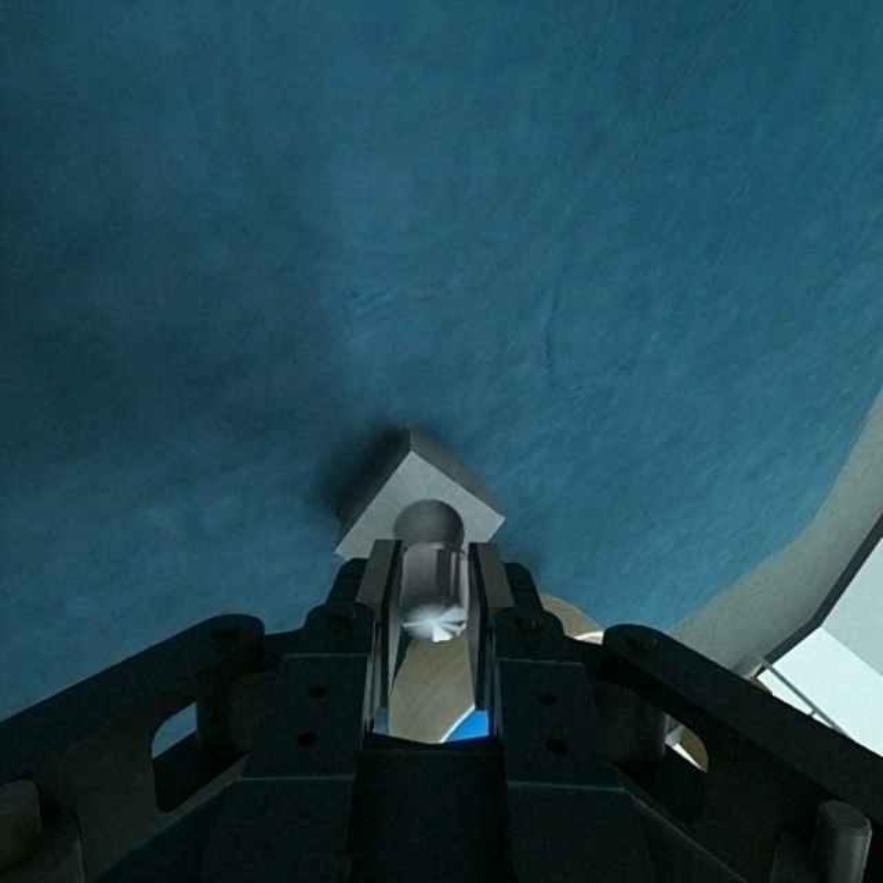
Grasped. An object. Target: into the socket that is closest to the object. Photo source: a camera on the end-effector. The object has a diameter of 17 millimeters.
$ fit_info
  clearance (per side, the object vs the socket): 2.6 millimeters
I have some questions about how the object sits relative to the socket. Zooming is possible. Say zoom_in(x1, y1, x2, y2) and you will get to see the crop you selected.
zoom_in(310, 430, 530, 650)
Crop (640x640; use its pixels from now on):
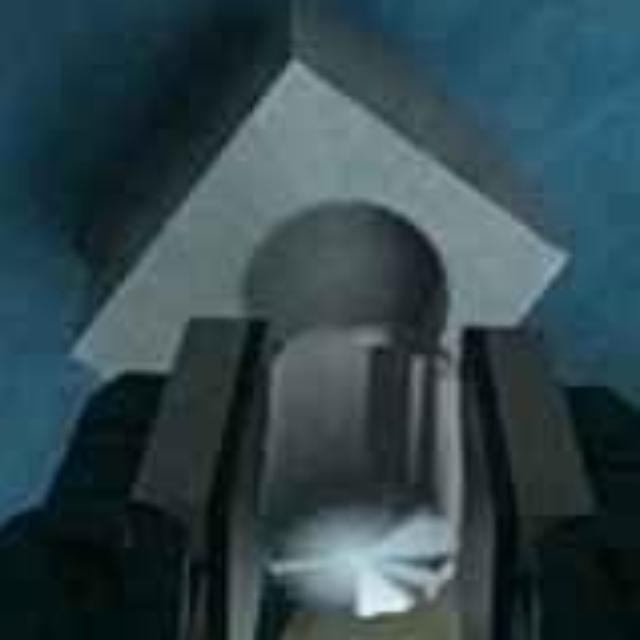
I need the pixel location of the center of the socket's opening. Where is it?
[344, 300]
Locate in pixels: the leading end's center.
[365, 392]
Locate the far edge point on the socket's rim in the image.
[355, 398]
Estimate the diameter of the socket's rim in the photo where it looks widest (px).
210
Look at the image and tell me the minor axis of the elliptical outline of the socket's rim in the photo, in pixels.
198
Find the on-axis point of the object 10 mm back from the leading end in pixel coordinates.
[361, 480]
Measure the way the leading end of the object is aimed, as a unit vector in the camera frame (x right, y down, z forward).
[0.02, -0.55, 0.83]
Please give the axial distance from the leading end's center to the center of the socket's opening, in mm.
36.0
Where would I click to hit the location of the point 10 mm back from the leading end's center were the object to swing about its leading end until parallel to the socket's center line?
[371, 441]
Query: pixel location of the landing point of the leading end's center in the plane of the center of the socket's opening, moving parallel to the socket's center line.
[349, 258]
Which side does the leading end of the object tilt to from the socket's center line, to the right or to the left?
right
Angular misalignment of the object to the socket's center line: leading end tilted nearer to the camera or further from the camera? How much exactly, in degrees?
22 deg nearer
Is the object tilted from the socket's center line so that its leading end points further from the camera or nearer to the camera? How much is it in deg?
22 deg nearer
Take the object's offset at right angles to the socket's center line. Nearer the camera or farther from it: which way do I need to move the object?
Farther from it.
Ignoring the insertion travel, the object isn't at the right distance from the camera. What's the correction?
Move it farther from the camera.
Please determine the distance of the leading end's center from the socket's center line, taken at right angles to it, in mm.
4.7
